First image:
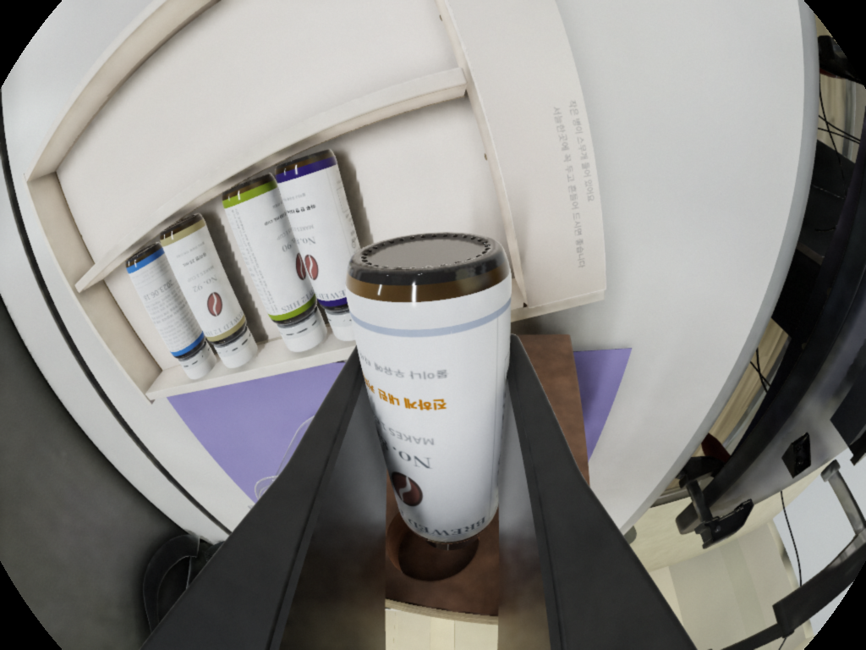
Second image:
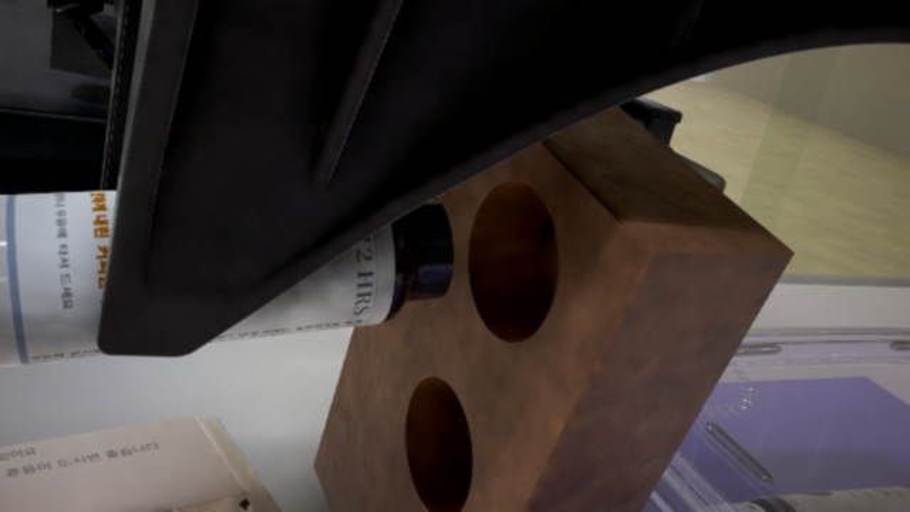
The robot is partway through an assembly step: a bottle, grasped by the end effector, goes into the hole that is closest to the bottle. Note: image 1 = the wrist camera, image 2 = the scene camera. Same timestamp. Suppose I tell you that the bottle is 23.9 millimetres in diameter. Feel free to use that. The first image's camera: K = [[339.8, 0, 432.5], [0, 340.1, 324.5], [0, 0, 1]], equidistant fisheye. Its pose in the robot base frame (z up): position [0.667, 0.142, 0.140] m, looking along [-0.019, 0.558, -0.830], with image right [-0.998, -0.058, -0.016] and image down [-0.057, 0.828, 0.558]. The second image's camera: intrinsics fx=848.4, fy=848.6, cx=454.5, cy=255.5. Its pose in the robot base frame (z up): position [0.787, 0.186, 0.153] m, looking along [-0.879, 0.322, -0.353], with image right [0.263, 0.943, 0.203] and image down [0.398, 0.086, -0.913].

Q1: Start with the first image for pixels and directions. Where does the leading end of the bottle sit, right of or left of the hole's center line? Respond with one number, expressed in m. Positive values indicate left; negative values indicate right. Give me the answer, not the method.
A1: -0.0065
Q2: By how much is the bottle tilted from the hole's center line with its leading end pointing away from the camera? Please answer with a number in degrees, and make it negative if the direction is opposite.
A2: -5
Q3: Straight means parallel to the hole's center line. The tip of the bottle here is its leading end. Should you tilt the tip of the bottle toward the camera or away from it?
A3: away
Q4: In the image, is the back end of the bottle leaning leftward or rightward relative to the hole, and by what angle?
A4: Rightward, 6°
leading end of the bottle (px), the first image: (450, 521)
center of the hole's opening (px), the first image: (431, 537)
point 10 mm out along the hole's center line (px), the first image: (425, 525)
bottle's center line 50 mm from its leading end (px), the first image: (436, 367)
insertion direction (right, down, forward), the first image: [0.15, 0.82, 0.55]
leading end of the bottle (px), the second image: (433, 247)
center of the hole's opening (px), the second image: (509, 261)
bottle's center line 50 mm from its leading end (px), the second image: (118, 271)
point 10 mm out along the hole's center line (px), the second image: (458, 262)
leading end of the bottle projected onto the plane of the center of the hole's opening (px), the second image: (489, 247)
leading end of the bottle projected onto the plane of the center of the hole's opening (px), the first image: (454, 535)
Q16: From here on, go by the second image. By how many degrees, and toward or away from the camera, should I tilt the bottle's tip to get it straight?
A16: 6 degrees, away from the camera.
